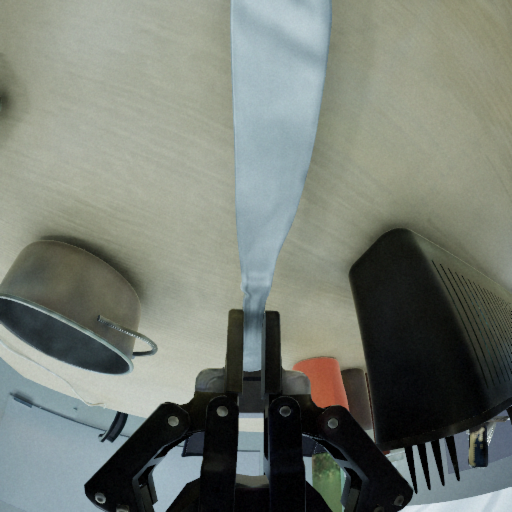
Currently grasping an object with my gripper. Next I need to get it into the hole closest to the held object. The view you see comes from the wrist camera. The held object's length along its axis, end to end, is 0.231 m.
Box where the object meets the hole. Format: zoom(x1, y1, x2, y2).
zoom(200, 310, 300, 410)
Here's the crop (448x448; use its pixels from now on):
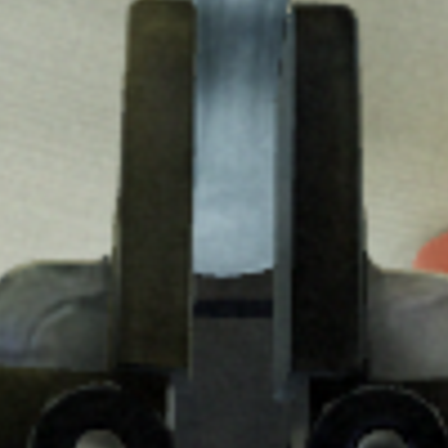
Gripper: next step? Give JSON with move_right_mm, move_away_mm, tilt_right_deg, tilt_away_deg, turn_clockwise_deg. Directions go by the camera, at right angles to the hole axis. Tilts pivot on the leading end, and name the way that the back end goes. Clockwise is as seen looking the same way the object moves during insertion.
{"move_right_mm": 5.2, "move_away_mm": 0.4, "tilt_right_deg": 2, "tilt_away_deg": 0, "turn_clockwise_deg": 0}
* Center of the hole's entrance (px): (242, 308)
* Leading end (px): (221, 269)
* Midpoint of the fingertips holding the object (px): (241, 33)
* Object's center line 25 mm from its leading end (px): (225, 219)
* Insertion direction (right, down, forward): [-0.08, 0.67, 0.74]
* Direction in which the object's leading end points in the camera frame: [-0.05, 0.67, 0.74]
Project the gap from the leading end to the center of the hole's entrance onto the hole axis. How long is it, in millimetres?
Can't tell exactly at this size: probably 16 to 39 mm. A closer look would settle it.
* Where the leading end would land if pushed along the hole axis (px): (214, 303)
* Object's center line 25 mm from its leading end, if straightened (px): (231, 219)
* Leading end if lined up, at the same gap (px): (252, 274)
